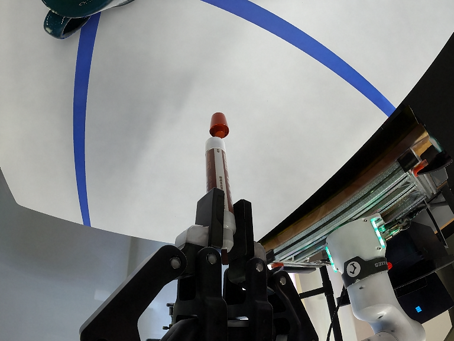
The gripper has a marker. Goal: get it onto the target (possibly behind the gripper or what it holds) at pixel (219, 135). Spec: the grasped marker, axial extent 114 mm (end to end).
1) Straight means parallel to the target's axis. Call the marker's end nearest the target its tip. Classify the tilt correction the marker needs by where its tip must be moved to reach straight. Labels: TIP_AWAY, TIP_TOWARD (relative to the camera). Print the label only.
TIP_TOWARD

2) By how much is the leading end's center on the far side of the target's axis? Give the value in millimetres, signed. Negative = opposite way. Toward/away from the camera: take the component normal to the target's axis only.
0.4
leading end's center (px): (214, 144)
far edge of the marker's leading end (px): (215, 152)
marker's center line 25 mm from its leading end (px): (216, 162)
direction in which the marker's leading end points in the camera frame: [-0.09, -0.65, 0.75]
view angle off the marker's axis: 34.4°
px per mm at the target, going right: 1.1
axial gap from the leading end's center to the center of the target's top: 12.9 mm
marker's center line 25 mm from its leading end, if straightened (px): (216, 164)
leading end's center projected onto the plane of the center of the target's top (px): (214, 135)
